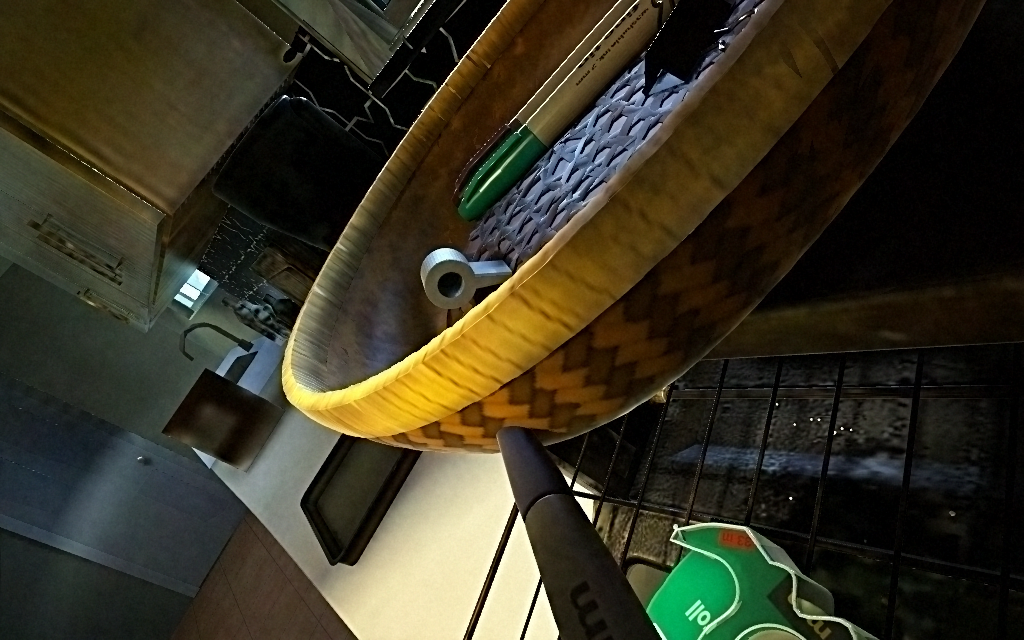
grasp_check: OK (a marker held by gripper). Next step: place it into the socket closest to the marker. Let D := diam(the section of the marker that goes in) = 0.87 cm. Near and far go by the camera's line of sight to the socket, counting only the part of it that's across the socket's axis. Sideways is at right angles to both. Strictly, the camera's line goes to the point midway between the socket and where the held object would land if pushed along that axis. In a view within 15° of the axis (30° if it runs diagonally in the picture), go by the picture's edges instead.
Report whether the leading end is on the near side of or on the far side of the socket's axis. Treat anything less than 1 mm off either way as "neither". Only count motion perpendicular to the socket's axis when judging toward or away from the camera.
near side
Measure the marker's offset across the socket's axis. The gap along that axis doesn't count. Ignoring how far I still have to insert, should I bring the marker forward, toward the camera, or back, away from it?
I should bring it back.
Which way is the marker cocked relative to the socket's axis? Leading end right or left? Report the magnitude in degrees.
1° left
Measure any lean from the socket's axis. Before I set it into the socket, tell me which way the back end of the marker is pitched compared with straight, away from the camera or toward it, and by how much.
Away from the camera by 2°
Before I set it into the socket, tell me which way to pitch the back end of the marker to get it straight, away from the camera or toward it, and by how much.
Toward the camera by 2°
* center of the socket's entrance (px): (451, 285)
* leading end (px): (512, 430)
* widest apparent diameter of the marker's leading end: 35 px
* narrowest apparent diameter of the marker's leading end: 28 px
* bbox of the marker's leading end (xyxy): [495, 415, 529, 445]
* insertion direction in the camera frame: [-0.23, -0.36, 0.90]
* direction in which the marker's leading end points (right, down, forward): [-0.26, -0.39, 0.88]
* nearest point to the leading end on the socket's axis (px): (521, 444)
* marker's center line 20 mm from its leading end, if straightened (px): (539, 493)
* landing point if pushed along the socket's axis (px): (445, 276)
